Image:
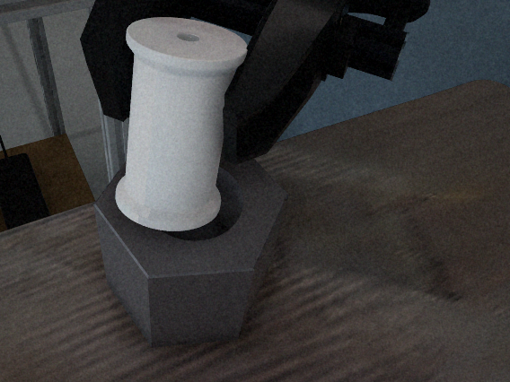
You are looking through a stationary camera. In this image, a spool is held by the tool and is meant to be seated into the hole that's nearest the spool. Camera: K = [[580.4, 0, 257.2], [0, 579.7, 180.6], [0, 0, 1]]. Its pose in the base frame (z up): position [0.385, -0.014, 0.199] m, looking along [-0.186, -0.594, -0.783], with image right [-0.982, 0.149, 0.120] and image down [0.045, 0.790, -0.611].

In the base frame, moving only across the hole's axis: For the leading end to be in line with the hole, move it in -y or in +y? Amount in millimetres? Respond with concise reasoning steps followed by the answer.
Move right ≈ 7.6 mm, along [-1.00, 0.09, 0.00]
Move away from the camera ≈ 8.0 mm, along [-0.09, -1.00, 0.00]
y: 7.6 × 0.09 + 8.0 × -1.0 = -7.3 mm
Final answer: -y, 7.3 mm
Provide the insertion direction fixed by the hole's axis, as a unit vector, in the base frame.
[0.00, 0.00, -1.00]
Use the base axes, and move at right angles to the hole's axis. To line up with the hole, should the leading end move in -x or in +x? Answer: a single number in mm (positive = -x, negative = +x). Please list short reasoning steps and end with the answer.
Move right ≈ 7.6 mm, along [-1.00, 0.09, 0.00]
Move away from the camera ≈ 8.0 mm, along [-0.09, -1.00, 0.00]
x: 7.6 × -1.0 + 8.0 × -0.09 = -8.3 mm
Final answer: 8.3
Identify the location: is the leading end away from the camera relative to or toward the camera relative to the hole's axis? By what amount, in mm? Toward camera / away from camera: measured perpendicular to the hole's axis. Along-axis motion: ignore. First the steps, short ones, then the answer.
Leading end at (168, 199), hole at (194, 198)
Gap along the axis ≈ 10.0 mm
Pushed straight in, it lands at (168, 219)
Its miss has a component of 21.1 px toward the camera
Scale that way ≈ 2.66 px/mm
Offset = 21.1 / 2.66 = 7.9 mm
Final answer: toward, 7.9 mm
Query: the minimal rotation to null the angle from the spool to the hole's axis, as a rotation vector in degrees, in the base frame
[-19, 7, 0]
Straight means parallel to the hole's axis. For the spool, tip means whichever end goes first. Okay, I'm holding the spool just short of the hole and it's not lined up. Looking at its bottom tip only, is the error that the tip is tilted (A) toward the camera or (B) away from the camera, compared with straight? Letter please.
A
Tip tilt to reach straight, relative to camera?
20° away from the camera.
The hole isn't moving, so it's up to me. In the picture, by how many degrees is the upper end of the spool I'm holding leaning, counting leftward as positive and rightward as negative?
-5°
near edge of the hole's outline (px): (193, 240)
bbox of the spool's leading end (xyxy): [115, 172, 219, 231]
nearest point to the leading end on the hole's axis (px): (195, 179)
